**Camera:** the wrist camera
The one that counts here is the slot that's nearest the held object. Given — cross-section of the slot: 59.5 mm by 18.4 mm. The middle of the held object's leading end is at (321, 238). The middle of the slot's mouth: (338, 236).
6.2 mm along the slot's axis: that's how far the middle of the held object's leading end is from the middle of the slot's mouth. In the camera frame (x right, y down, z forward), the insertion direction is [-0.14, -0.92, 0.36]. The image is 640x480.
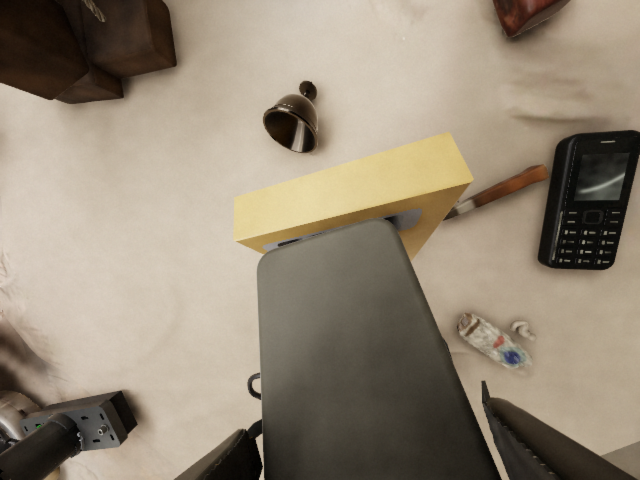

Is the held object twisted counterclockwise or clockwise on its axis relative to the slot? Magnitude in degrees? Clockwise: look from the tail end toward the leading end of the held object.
counterclockwise, 1 deg
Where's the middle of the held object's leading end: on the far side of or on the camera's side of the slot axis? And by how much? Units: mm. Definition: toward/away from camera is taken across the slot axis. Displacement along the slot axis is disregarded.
camera's side, 16.9 mm
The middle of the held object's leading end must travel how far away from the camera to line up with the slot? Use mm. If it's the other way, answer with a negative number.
16.9
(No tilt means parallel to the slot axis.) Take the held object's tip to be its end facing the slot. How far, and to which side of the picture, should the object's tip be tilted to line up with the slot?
3° to the right
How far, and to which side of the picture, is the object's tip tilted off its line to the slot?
3° to the left
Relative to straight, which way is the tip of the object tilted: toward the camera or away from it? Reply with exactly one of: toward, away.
away
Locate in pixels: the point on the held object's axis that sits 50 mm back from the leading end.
(354, 393)
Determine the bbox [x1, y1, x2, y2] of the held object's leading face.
[264, 215, 380, 258]
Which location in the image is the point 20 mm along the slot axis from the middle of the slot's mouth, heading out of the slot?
(346, 277)
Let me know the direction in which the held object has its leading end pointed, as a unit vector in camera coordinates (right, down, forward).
[-0.18, -0.88, 0.44]
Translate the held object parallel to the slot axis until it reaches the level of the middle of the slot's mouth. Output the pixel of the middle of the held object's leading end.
(319, 224)
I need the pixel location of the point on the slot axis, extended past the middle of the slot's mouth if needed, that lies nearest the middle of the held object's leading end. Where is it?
(341, 248)
